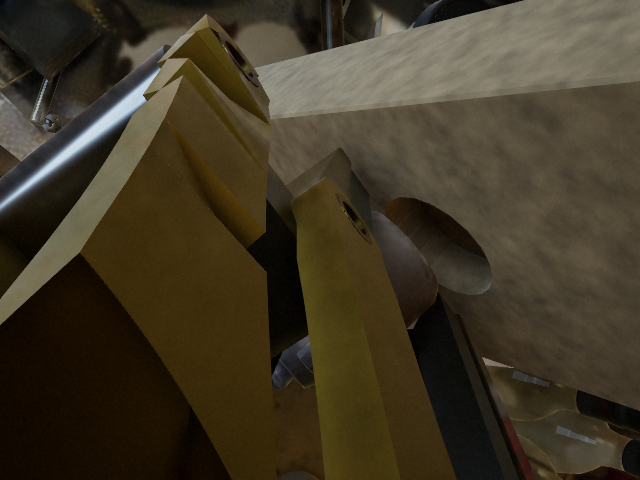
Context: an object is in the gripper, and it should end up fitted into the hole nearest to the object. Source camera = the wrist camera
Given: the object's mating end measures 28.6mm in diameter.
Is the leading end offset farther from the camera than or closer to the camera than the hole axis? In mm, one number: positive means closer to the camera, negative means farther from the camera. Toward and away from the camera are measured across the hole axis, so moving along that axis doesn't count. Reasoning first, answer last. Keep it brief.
Leading end at [395, 248], hole at [435, 247]
Gap along the axis ≈ 7.2 mm
Pushed straight in, it lands at [415, 227]
Its miss has a component of 1.2 px closer to the camera
Scale that way ≈ 2.06 px/mm
Offset = 1.2 / 2.06 = 0.6 mm
Answer: 0.6

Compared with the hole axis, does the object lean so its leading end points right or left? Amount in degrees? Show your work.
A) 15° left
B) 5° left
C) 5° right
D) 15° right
Leading end at [395, 248]
10 mm back along its center line: [363, 278]
If it were straight, that would be at [367, 279]
The difference has a component of 3.9 px left
At about 4.59 px/mm, that's 3.9 / 4.59 = 0.8 mm
Its back end leans asin(0.8 / 10) = 5° that way, so its leading end points right
Answer: C

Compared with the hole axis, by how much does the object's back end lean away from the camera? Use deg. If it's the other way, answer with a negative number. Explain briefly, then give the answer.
If it were straight, the object would be seen about 65° from end-on
It's seen about 75° from end-on
Its back end leans 75 - 65 = 10° farther from the camera, so its leading end points closer to the camera
Answer: 10
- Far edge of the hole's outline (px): [415, 267]
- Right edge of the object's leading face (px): [439, 294]
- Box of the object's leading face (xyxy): [353, 201, 441, 295]
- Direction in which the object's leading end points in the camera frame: [0.74, -0.65, 0.19]
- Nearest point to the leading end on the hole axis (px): [416, 269]
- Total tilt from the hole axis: 11°
